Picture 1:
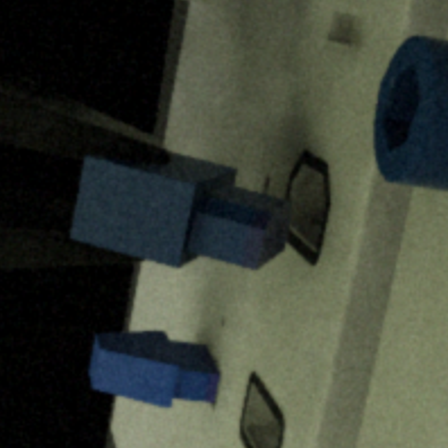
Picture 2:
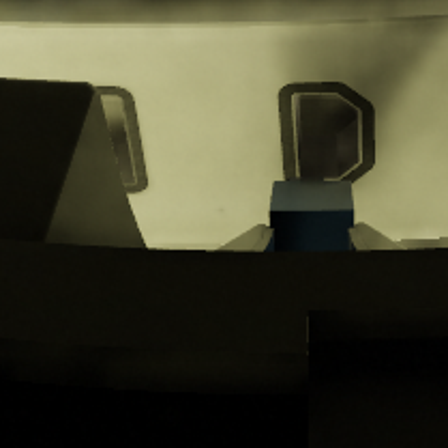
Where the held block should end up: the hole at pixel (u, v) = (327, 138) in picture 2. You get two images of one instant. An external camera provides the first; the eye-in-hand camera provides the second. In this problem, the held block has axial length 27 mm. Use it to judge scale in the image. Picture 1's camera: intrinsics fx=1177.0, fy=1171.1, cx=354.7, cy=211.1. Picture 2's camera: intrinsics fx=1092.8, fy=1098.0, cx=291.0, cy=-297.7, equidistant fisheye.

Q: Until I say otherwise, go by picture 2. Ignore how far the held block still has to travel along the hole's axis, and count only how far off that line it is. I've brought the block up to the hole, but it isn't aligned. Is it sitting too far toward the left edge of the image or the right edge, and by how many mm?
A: The left edge, 2.4 mm
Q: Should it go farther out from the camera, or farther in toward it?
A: Farther in toward the camera, 12.9 mm.
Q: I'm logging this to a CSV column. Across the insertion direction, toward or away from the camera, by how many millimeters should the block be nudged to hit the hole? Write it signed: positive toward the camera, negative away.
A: 12.9
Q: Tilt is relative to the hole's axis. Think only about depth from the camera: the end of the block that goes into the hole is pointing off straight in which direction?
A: Away from the camera
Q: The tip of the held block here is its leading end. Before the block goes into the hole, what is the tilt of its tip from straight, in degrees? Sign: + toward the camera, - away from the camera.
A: -28.0°
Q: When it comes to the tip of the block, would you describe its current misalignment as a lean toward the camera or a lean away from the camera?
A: Away
